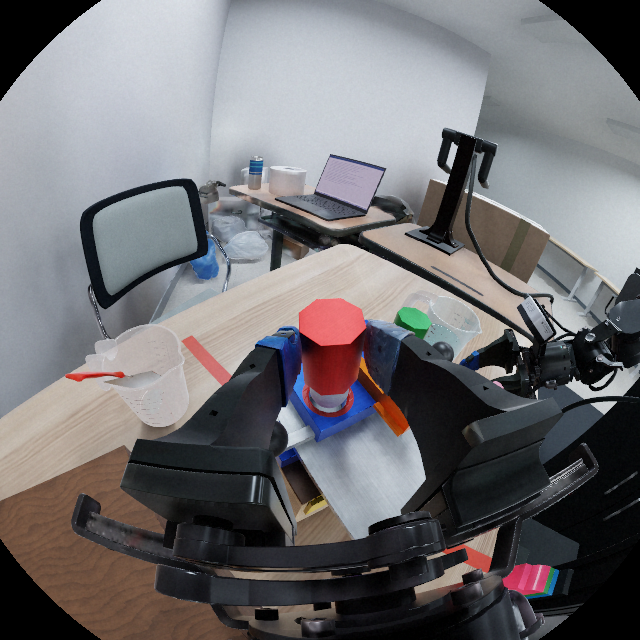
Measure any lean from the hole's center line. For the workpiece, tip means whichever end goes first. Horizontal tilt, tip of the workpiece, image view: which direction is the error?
Right
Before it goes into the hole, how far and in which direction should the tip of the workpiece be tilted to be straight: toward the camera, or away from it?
9° toward the camera
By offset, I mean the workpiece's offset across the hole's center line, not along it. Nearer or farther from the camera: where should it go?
farther
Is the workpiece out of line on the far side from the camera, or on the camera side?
On the camera side, 3 mm.
